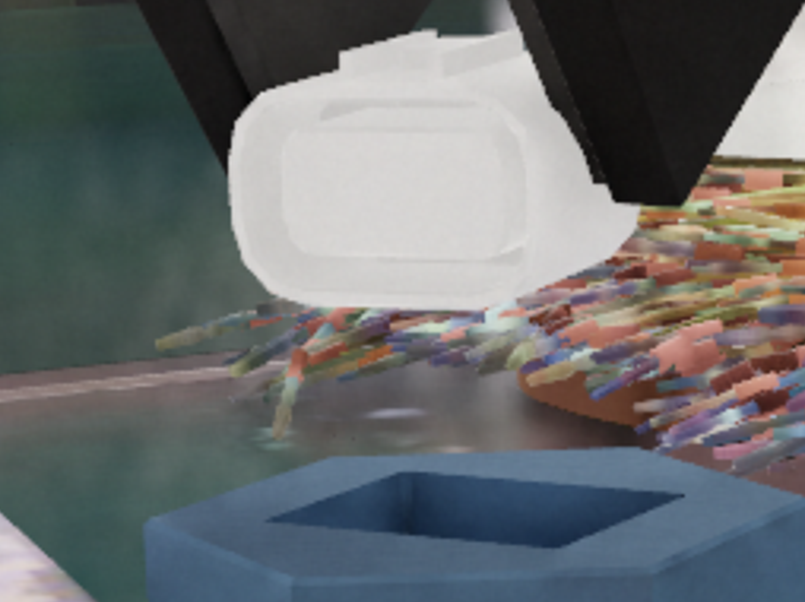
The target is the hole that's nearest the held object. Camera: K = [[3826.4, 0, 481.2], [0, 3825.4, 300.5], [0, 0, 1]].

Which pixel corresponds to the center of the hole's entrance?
(476, 507)
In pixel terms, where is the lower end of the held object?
(444, 286)
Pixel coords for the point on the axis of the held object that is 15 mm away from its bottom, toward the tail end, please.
(436, 116)
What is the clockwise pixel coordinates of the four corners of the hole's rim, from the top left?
(261, 521), (404, 470), (689, 494), (557, 549)
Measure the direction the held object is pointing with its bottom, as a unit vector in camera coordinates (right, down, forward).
[0.05, 0.98, 0.17]
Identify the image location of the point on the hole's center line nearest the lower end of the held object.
(468, 283)
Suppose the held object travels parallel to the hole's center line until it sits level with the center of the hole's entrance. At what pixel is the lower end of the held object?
(453, 511)
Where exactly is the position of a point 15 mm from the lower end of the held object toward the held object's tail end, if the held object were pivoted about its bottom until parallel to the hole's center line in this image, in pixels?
(437, 116)
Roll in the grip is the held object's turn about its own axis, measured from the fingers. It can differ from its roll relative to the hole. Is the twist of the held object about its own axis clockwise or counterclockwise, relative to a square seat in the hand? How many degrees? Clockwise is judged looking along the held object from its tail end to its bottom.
counterclockwise, 8°
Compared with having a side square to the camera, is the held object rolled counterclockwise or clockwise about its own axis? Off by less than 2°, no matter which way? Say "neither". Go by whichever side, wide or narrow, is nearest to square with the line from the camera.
clockwise
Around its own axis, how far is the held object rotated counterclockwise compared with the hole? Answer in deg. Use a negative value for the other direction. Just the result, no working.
7
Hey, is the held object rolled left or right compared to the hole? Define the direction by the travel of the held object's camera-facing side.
right
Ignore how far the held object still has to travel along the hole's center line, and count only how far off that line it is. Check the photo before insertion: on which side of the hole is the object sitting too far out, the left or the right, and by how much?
The left, 2 mm
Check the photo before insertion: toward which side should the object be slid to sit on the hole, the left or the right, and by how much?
The right, 2 mm
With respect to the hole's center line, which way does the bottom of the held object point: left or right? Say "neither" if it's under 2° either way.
neither
